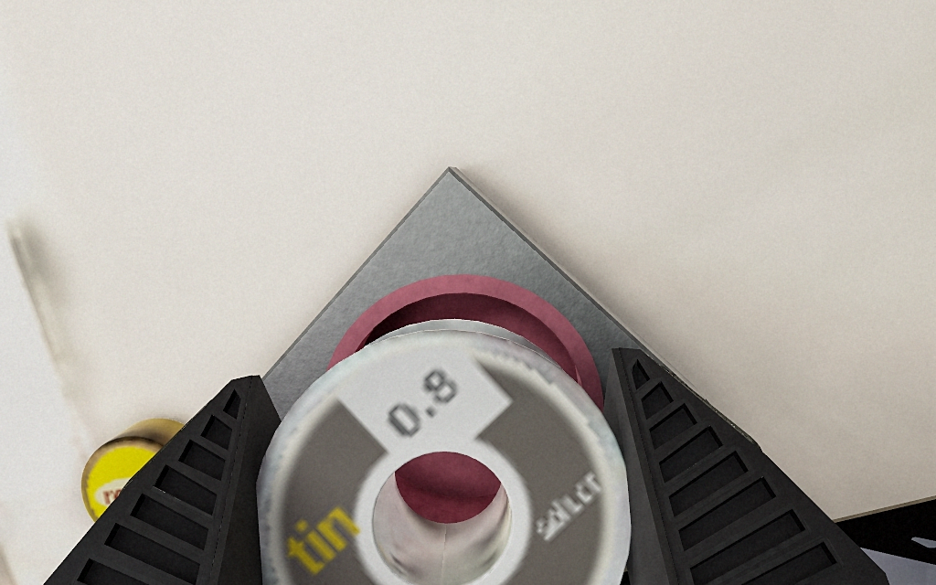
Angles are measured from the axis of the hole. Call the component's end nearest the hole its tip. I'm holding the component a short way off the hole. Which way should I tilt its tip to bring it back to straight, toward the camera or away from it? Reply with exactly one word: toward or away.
toward

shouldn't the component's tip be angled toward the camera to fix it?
yes

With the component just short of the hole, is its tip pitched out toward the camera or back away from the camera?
Back away from the camera

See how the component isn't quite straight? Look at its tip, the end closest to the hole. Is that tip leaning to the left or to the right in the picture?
Left

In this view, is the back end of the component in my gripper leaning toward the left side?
No
